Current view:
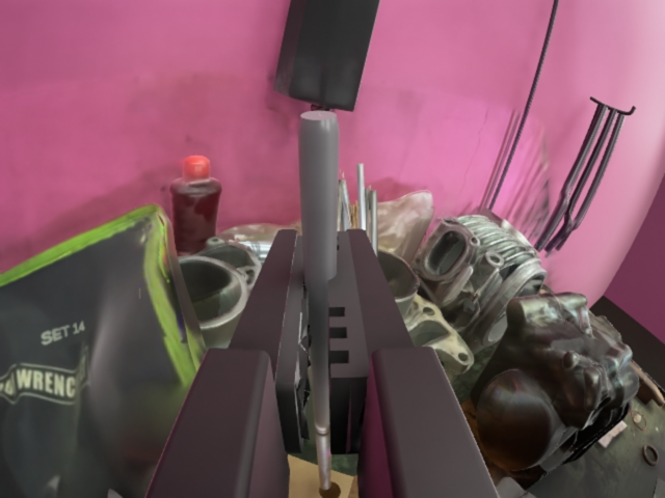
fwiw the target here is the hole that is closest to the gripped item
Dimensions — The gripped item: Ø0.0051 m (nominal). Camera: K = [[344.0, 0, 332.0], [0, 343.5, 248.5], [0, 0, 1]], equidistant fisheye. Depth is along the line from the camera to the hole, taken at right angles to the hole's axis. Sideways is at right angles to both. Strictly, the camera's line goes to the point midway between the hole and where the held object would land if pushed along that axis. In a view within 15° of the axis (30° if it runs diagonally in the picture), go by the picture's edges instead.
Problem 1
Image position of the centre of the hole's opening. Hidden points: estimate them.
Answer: (329, 490)
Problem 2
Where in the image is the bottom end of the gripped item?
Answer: (325, 485)
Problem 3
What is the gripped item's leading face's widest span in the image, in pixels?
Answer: 11
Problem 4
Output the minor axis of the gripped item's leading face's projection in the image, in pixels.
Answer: 10
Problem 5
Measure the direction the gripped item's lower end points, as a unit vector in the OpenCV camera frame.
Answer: [-0.01, 0.79, 0.62]
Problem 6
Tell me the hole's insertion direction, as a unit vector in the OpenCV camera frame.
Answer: [-0.21, 0.84, 0.50]
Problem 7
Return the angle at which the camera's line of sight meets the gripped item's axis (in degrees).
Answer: 12
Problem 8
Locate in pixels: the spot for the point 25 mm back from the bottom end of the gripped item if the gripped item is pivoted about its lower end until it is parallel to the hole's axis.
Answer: (336, 466)
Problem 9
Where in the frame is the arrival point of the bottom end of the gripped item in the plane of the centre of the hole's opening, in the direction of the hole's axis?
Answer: (322, 490)
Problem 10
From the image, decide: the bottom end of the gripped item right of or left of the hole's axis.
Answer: Left
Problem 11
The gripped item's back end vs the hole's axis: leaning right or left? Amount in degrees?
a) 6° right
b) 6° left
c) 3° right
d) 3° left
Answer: b
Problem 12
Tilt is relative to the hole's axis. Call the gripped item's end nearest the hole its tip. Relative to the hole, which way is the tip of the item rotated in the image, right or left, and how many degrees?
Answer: Right, 6 degrees
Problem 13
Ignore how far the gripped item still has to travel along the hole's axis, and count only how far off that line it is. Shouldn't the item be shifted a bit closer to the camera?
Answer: No
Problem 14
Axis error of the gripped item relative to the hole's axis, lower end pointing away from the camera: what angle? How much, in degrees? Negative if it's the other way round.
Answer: 12
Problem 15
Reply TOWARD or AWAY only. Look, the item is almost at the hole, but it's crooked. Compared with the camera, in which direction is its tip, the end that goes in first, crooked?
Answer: AWAY
